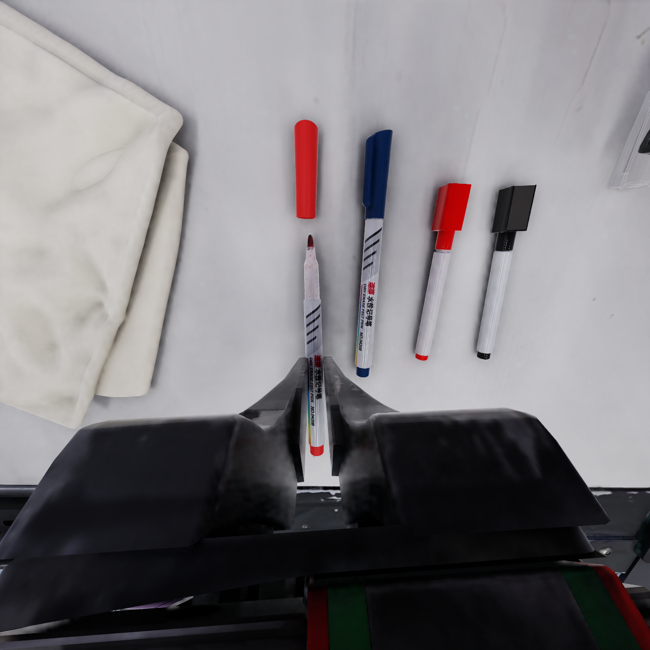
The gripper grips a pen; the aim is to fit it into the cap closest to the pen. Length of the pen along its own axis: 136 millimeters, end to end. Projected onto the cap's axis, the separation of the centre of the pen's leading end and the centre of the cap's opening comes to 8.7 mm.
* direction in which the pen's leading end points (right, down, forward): [-0.02, -0.99, -0.17]
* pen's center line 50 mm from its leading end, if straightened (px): (309, 319)
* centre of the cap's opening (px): (306, 218)

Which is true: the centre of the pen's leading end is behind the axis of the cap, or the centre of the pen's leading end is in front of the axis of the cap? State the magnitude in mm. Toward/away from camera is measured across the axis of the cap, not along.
Hard to tell from this view: somewhere between 6.0 mm in front and 17.0 mm behind. A closer look or another angle would help.

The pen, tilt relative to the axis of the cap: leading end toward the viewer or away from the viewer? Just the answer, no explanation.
away
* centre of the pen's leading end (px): (310, 234)

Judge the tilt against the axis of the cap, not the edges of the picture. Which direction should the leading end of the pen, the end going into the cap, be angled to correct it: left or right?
right

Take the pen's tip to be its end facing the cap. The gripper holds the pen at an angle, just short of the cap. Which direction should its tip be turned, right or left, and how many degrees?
Right, 2 degrees
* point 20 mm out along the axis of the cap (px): (306, 255)

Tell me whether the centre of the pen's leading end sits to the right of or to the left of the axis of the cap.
right

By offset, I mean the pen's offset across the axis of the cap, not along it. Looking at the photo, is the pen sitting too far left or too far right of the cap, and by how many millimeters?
Too far right, 2.3 mm
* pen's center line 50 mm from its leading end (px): (312, 322)
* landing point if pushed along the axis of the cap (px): (310, 217)
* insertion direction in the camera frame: [0.03, -0.94, -0.33]
